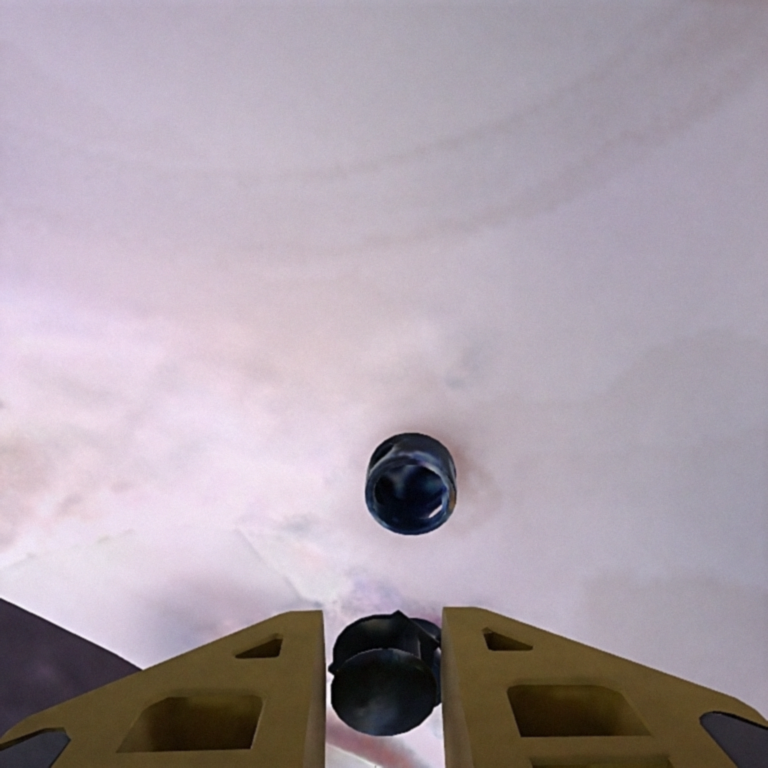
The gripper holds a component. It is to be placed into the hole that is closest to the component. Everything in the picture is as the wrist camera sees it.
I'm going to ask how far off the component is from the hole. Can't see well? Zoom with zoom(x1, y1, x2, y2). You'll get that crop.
zoom(250, 348, 670, 768)
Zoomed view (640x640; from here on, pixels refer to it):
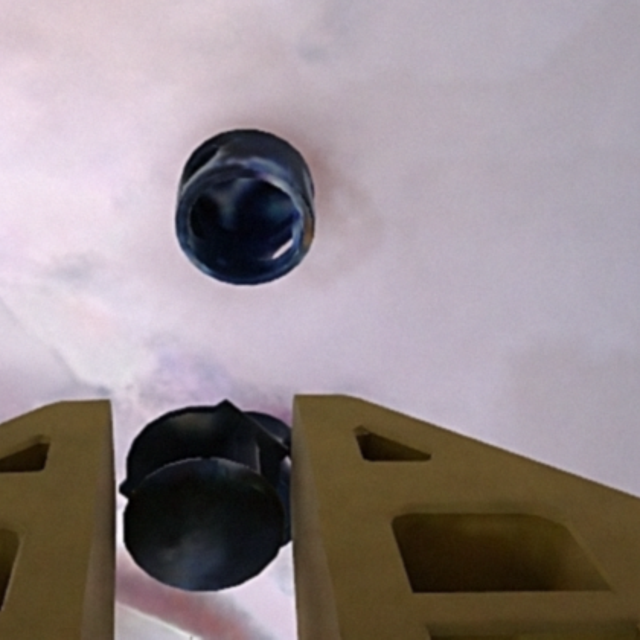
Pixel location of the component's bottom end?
(202, 464)
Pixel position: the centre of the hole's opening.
(244, 229)
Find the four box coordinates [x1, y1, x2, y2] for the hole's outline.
[186, 179, 302, 277]
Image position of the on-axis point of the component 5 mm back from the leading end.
(203, 509)
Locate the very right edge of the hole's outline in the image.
(302, 233)
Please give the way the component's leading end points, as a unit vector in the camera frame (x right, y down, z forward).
[-0.02, -0.39, 0.92]
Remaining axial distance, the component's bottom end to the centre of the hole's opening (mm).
37.0 mm
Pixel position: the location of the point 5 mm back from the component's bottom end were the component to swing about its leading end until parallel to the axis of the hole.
(199, 509)
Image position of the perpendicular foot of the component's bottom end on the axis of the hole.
(233, 465)
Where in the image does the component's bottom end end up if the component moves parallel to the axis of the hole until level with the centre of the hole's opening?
(222, 229)
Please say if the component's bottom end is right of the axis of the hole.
no
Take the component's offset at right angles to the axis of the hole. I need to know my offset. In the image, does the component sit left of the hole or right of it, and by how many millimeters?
Left of it, 2.6 mm
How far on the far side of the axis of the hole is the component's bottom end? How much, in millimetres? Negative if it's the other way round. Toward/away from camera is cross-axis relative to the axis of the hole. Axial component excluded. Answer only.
0.2
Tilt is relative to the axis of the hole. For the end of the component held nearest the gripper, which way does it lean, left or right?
right
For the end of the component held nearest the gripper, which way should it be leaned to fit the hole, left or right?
left
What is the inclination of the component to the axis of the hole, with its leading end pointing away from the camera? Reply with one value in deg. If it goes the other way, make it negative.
0.9
